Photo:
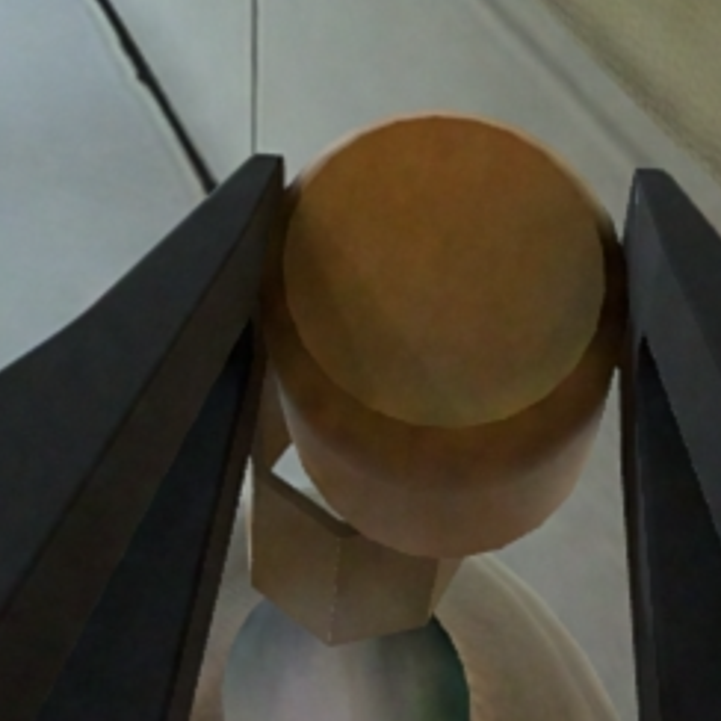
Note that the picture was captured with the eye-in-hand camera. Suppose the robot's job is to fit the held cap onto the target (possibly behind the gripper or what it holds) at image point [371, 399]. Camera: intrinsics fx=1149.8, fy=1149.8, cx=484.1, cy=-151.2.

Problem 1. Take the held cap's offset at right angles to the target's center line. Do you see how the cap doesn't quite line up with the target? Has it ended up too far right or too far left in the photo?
It's ended up too far right.
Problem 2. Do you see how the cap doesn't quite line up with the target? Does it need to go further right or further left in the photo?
It needs to go further left.
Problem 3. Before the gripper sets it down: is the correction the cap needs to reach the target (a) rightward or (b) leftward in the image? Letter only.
b
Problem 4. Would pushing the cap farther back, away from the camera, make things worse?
Yes
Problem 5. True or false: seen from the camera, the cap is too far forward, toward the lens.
False
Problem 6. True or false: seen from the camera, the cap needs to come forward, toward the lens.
True
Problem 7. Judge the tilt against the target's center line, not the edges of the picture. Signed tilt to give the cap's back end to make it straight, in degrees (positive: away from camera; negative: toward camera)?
+11°
